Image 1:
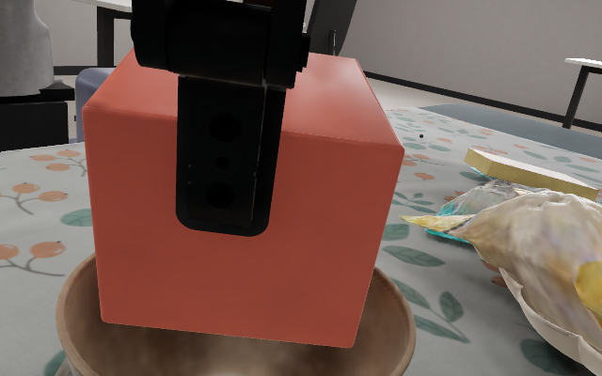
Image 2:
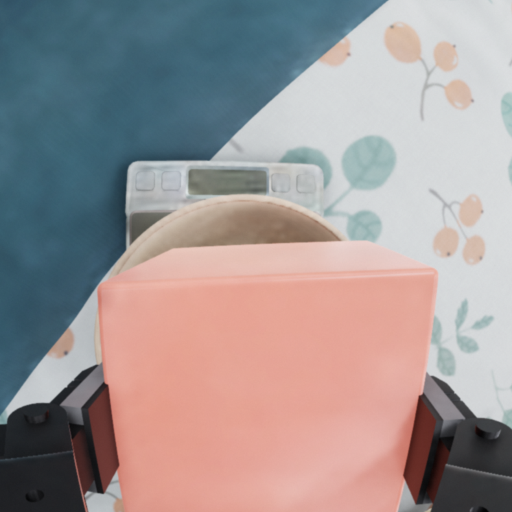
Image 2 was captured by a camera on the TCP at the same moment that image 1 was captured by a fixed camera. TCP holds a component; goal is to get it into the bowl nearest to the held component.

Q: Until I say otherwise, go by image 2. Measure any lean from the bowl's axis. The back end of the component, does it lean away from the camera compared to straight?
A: No
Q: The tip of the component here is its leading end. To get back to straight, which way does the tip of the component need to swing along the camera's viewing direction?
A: Toward the camera
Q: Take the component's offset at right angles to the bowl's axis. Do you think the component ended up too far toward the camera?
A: Yes
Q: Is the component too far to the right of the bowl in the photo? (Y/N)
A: Y
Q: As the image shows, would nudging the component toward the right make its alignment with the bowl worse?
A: Yes
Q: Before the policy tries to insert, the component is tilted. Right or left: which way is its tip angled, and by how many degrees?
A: Right, 9 degrees
